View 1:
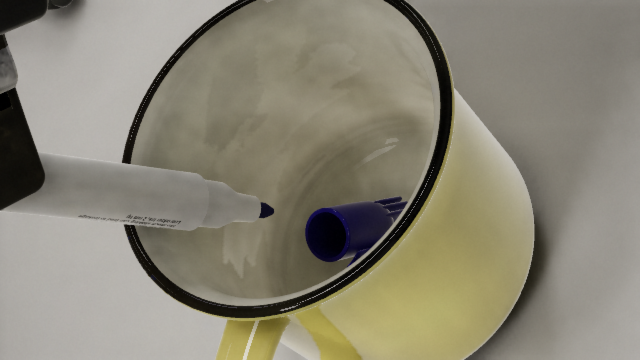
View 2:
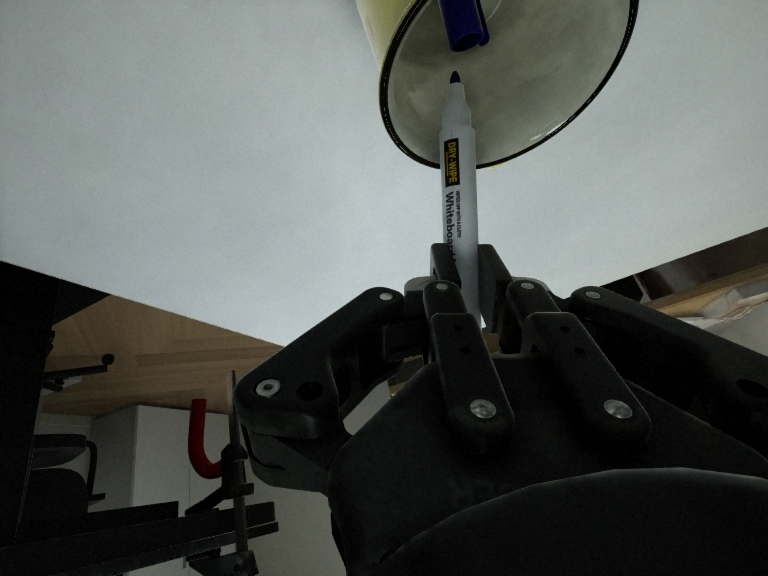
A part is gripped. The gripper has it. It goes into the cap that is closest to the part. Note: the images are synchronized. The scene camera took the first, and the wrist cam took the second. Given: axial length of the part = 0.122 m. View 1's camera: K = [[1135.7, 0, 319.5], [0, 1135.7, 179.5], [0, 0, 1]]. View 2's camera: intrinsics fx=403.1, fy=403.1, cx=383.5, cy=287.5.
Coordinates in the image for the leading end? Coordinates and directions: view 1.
(273, 211)
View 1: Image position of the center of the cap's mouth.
(326, 235)
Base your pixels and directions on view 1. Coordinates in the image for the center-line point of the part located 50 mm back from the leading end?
(121, 193)
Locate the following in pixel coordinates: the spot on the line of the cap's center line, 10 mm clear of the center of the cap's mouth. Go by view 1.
(306, 239)
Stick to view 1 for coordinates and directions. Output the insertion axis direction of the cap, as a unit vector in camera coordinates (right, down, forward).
[0.57, -0.09, 0.81]
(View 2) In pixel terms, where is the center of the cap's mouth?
(466, 42)
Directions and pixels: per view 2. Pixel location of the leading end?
(454, 71)
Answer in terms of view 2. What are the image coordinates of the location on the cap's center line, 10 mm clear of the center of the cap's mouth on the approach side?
(472, 64)
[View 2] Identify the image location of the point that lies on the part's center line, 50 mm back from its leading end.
(458, 181)
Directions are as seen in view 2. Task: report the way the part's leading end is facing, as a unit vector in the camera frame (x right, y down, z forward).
[-0.02, -1.00, 0.09]
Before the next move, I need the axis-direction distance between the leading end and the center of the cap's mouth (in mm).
13.3 mm
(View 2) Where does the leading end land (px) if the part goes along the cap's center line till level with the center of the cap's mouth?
(447, 41)
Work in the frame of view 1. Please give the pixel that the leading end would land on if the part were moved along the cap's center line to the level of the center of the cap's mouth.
(301, 206)
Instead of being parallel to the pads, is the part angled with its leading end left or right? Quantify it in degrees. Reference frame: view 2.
left, 1 degree
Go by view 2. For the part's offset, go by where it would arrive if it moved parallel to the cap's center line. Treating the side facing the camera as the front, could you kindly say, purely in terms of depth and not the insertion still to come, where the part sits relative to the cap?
In front of it
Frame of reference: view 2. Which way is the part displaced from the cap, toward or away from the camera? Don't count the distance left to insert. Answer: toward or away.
toward
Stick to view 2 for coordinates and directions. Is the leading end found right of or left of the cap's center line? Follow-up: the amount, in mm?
left, 8.0 mm
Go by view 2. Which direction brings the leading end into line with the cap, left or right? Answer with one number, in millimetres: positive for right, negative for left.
8.0
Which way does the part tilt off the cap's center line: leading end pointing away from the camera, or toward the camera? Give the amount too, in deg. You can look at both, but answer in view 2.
away, 12 degrees
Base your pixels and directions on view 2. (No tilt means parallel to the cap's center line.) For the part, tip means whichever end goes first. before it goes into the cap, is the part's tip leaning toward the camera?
no
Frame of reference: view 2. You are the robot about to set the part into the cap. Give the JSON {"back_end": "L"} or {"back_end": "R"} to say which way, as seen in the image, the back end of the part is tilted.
{"back_end": "L"}
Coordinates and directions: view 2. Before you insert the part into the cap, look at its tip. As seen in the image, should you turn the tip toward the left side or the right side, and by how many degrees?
The left side, 11 degrees
